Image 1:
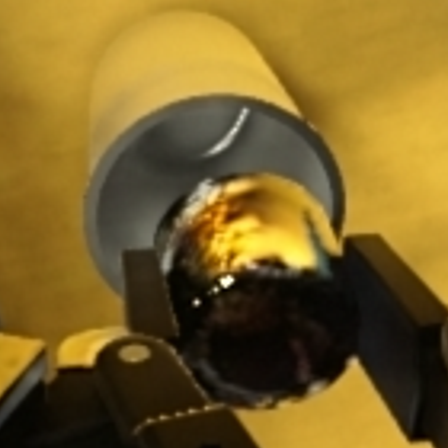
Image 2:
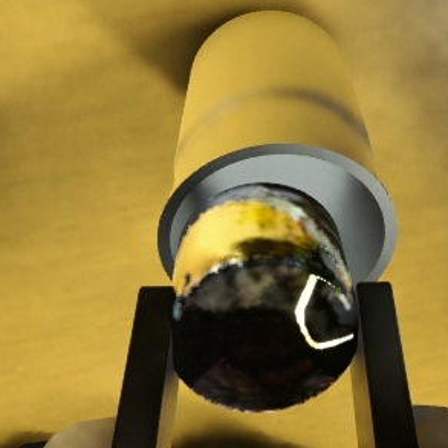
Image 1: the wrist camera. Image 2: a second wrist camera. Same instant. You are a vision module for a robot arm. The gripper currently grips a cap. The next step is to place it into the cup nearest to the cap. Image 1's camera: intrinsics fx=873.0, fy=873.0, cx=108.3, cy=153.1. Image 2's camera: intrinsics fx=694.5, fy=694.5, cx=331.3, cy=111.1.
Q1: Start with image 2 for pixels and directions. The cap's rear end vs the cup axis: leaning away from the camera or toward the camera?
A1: Toward
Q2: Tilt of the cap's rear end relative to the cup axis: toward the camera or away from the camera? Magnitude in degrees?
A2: Toward, 8.6°
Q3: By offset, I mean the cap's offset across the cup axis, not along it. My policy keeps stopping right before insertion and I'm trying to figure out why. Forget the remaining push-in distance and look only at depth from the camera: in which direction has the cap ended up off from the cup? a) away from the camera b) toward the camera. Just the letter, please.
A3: b
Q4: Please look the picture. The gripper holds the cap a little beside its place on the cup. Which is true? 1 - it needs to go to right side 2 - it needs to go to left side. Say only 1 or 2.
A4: 1
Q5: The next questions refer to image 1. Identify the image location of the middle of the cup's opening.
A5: x=213, y=215
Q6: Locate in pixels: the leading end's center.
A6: x=240, y=243
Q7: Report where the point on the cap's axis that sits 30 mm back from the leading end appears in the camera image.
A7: x=262, y=343
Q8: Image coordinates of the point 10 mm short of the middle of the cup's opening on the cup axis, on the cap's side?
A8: x=219, y=237
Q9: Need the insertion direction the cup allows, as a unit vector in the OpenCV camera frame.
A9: [-0.02, -0.39, 0.92]
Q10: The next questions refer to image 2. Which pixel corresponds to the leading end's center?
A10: x=260, y=253
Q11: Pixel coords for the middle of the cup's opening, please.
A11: x=279, y=239
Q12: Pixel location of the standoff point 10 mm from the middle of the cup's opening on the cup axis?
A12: x=281, y=269
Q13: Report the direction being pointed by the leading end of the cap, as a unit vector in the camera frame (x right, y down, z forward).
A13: [-0.13, -0.39, 0.91]
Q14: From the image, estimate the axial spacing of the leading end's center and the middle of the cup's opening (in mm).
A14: 7.7 mm
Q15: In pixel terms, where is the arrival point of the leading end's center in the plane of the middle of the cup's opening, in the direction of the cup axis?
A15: x=259, y=230
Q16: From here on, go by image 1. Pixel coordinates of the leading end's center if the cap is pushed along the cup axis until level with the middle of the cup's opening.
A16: x=235, y=226
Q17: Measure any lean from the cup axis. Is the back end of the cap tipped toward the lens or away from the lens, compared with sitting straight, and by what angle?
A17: Away from the lens, 8.1°
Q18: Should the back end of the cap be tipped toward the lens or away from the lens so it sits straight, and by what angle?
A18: Toward the lens, 8.1°
